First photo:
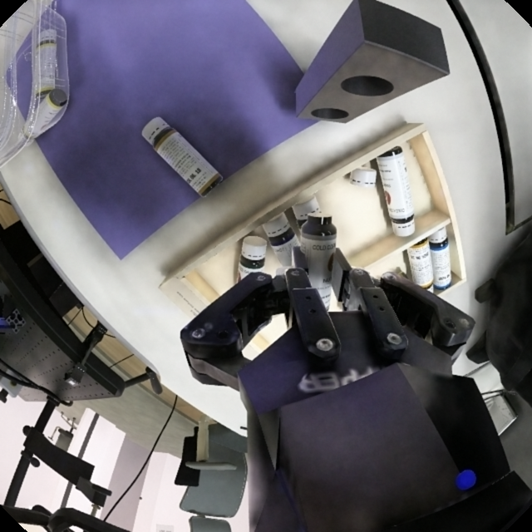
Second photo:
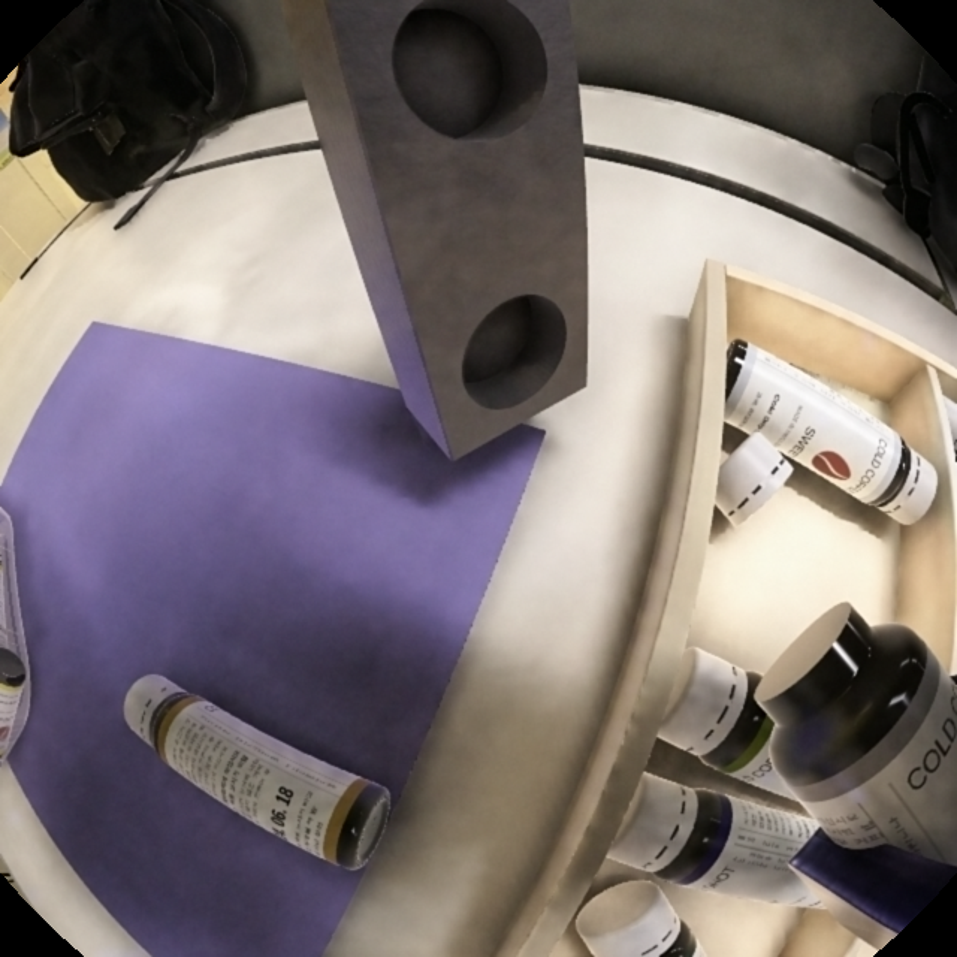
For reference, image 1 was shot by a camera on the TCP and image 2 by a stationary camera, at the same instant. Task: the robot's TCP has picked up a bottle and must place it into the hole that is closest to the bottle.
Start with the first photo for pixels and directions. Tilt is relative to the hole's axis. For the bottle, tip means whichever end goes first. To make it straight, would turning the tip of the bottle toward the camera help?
No

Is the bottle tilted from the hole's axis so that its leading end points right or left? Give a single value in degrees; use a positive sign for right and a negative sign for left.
0

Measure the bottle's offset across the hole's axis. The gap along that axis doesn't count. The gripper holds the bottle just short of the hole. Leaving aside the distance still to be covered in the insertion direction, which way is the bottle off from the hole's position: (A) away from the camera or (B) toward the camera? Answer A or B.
B

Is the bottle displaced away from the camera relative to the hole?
No

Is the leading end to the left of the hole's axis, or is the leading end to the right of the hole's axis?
Left

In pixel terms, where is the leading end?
(319, 214)

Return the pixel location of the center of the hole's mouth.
(329, 113)

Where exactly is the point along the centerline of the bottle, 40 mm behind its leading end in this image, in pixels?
(316, 271)

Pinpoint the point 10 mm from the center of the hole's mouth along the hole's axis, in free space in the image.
(330, 128)

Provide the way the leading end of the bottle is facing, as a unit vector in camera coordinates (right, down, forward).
[-0.01, -0.92, -0.38]

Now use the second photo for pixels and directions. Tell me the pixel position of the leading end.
(802, 651)

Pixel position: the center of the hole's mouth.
(517, 354)

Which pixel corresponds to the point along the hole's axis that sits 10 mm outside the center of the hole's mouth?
(551, 379)

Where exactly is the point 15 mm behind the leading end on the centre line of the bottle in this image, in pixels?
(868, 729)

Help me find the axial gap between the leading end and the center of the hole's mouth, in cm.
6.75 cm

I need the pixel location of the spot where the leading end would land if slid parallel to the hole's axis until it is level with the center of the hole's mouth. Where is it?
(491, 363)

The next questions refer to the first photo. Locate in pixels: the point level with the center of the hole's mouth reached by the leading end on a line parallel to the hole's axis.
(321, 112)

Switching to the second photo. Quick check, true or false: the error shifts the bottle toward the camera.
True

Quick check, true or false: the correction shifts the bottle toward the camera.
False
